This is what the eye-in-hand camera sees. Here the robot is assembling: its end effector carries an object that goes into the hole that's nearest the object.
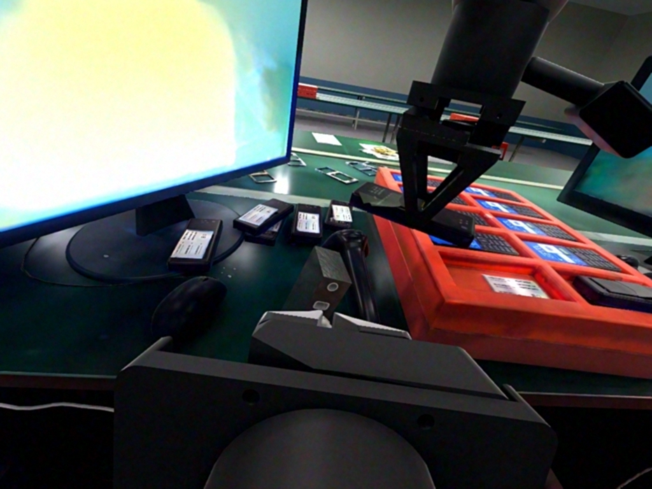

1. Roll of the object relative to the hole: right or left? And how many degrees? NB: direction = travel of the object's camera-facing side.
Hard to tell from this view: somewhere between 10° right and 39° right. A closer look or another angle would help.
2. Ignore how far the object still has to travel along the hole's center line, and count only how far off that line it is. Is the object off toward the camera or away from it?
toward
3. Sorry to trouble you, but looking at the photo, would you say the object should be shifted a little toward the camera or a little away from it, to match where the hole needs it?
away
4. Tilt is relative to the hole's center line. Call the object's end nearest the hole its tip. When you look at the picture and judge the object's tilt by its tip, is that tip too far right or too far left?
The tip is too far right.
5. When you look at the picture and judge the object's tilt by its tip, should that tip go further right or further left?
The tip should go further left.
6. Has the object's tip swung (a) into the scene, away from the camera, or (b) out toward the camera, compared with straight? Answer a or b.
a
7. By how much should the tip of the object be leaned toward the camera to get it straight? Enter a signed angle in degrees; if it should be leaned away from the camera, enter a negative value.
18°
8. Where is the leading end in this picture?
(325, 319)
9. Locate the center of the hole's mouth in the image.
(321, 305)
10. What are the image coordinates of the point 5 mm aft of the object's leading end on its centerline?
(325, 323)
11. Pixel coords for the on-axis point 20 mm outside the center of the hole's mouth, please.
(326, 327)
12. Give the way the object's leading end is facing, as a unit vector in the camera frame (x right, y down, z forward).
[0.03, -0.32, 0.95]
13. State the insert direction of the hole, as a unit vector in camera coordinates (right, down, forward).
[-0.20, -0.55, 0.81]
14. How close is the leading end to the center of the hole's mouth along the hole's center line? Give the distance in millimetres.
18.2 mm
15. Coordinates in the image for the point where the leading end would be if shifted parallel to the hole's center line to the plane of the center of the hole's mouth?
(320, 299)
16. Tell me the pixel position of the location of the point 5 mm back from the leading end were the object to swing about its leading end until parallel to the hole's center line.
(327, 325)
